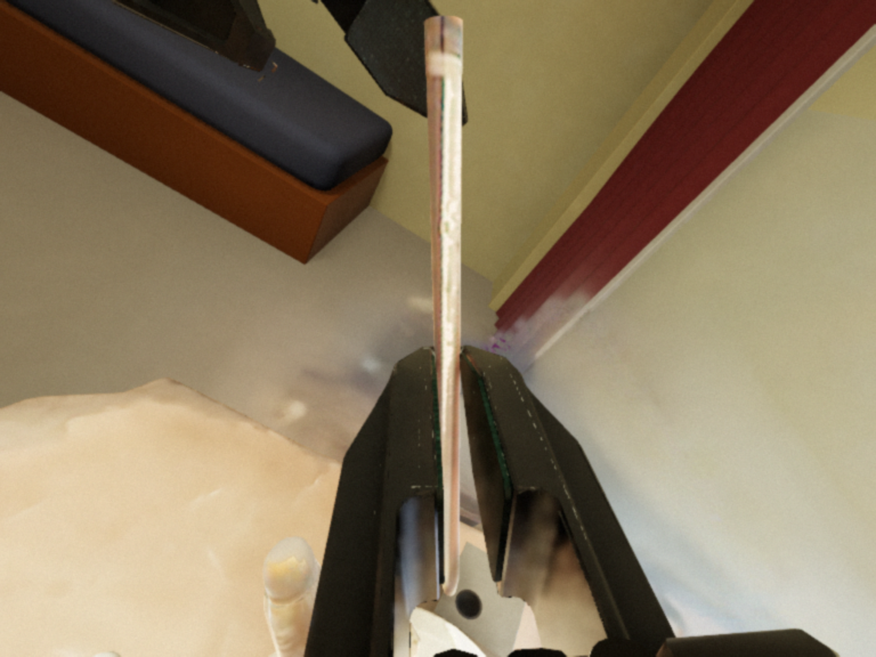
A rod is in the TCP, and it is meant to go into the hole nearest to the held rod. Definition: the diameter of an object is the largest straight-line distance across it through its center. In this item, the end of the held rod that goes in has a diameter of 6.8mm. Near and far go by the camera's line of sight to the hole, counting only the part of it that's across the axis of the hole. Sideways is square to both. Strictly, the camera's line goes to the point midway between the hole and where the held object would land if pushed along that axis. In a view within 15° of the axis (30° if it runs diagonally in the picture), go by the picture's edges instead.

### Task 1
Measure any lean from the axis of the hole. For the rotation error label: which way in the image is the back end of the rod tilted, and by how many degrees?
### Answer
Left, 11°

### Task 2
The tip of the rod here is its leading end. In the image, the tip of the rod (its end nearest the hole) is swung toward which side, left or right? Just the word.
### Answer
right

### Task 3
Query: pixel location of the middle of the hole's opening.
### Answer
(468, 604)

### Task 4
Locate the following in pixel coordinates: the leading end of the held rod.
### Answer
(449, 589)

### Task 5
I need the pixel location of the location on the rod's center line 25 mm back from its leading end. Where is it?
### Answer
(449, 545)

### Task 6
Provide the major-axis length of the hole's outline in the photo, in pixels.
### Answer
26

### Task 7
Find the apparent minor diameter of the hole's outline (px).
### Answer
21

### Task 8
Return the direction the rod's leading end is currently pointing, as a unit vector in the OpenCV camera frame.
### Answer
[0.02, 0.91, 0.42]

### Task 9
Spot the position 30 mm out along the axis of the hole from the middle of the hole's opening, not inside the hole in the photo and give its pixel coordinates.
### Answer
(487, 554)

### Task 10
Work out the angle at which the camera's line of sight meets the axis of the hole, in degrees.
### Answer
31

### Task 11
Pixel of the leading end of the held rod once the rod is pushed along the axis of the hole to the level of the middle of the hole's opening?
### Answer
(448, 592)
